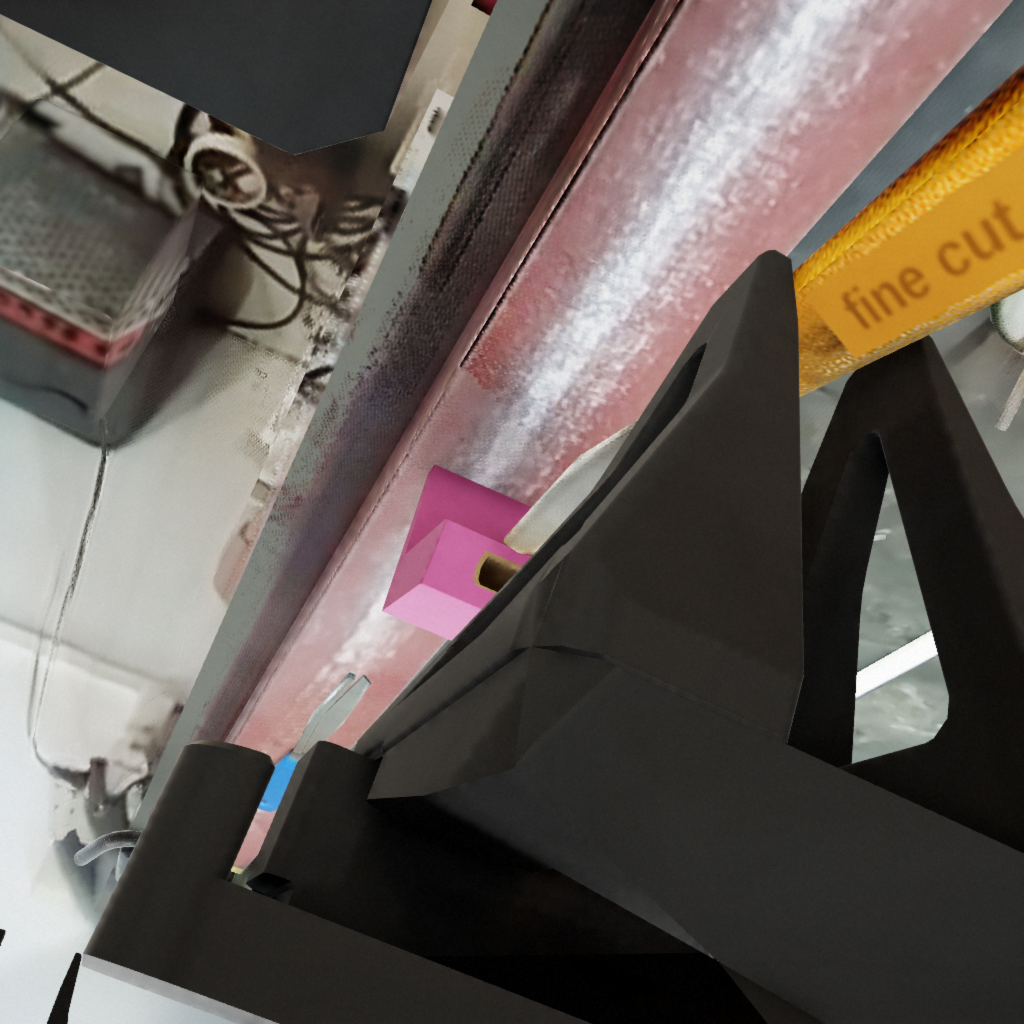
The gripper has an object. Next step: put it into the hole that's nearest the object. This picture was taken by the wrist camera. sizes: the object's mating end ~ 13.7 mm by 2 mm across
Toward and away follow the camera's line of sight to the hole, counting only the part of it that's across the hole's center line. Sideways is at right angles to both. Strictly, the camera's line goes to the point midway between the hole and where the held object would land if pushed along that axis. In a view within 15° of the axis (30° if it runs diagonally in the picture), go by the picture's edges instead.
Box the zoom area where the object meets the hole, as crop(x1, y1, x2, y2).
crop(410, 380, 630, 600)
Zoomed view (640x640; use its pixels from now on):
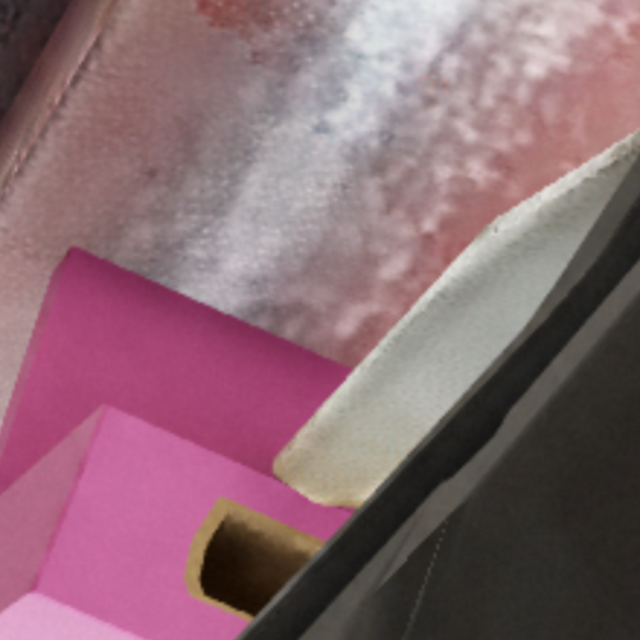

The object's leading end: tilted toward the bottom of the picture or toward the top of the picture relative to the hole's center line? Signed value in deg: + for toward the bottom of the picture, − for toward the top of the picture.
1

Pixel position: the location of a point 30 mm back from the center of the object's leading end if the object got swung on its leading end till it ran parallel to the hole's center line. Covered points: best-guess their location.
x=427, y=415

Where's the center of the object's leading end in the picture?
x=307, y=490

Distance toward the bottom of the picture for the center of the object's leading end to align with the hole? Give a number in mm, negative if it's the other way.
7.6

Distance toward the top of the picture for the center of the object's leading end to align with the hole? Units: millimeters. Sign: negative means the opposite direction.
-7.6

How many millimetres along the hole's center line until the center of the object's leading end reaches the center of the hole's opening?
1.8 mm

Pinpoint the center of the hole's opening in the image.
x=311, y=592

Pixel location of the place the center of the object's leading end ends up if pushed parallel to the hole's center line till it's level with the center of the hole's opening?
x=301, y=493

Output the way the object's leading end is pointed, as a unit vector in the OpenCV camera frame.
[-0.30, 0.24, 0.92]
